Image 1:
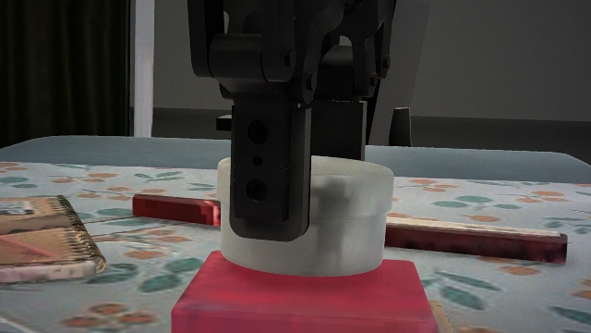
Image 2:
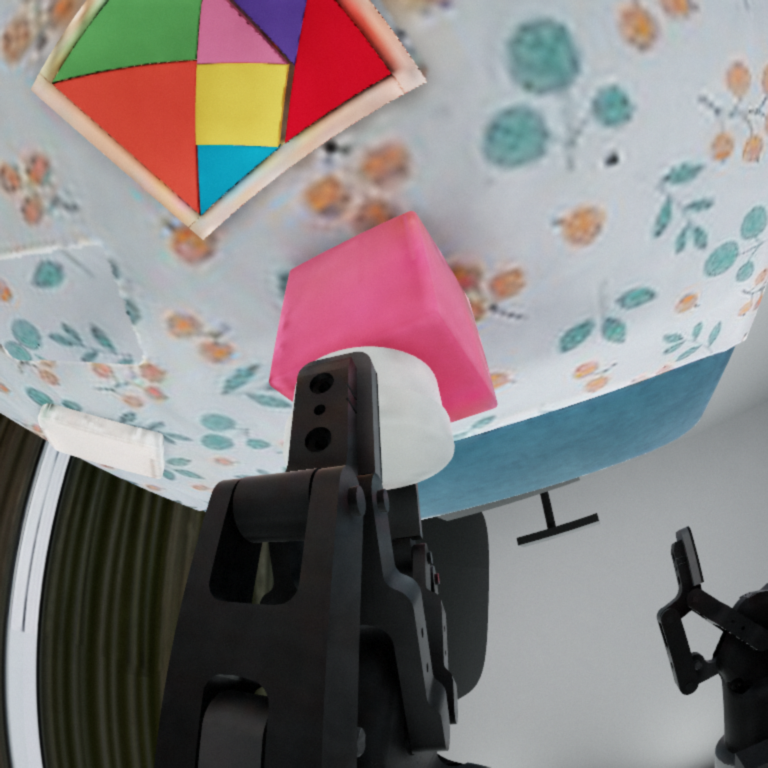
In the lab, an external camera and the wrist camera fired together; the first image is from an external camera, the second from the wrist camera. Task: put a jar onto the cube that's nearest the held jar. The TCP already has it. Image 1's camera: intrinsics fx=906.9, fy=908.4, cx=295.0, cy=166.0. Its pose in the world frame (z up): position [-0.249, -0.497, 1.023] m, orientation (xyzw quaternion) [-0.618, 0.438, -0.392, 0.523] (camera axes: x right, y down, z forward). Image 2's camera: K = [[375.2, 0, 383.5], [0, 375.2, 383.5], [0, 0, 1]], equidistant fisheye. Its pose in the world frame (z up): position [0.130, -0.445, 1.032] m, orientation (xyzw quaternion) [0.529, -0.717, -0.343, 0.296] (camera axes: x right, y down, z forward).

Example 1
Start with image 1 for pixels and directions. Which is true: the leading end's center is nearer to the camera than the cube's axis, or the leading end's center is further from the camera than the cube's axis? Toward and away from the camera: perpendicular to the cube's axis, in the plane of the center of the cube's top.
further
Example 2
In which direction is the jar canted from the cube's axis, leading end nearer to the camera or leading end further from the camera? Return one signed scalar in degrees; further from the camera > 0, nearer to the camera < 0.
-1
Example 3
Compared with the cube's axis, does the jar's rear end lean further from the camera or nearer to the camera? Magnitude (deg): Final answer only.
further, 1°
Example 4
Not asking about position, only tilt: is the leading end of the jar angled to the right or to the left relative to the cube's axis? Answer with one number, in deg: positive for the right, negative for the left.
-1
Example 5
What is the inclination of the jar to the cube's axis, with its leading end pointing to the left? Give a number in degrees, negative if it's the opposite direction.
+1
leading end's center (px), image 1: (301, 257)
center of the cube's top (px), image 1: (309, 281)
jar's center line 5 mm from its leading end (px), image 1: (301, 242)
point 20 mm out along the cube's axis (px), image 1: (311, 216)
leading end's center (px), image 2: (366, 390)
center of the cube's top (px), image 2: (392, 397)
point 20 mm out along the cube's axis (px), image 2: (396, 442)
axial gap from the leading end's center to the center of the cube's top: 3 mm
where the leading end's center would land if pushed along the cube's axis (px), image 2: (366, 383)
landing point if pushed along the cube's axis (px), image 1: (300, 268)
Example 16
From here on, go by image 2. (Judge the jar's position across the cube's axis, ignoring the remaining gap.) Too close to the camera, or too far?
Too close.
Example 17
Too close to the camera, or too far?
Too close.
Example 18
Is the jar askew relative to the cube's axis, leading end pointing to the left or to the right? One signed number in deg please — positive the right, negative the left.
0
